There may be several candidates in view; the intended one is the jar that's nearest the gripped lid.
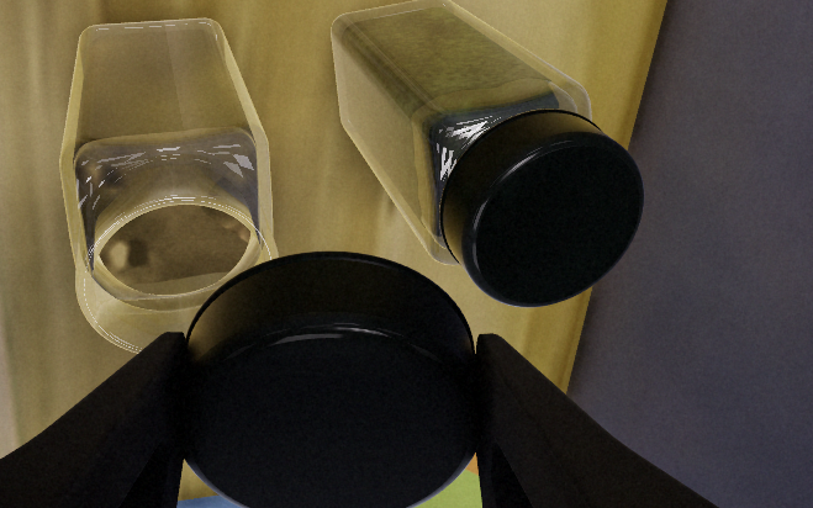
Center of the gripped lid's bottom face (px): (329, 361)
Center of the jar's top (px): (181, 280)
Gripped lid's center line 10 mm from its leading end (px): (329, 416)
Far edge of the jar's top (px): (202, 356)
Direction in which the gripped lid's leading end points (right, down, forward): [-0.02, -0.51, 0.86]
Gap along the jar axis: 34 mm
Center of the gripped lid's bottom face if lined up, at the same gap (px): (197, 415)
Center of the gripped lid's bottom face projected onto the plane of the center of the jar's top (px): (286, 240)
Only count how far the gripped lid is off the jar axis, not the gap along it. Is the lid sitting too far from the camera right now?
No
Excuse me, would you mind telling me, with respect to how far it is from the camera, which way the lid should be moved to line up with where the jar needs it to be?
Farther from the camera
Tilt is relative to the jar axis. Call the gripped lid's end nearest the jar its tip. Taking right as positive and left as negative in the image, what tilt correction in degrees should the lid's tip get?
-14.8°
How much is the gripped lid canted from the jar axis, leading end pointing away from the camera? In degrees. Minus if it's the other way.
-3.8
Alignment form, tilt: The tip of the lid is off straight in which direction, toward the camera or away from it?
The tip is off straight by 3.8° toward the camera.
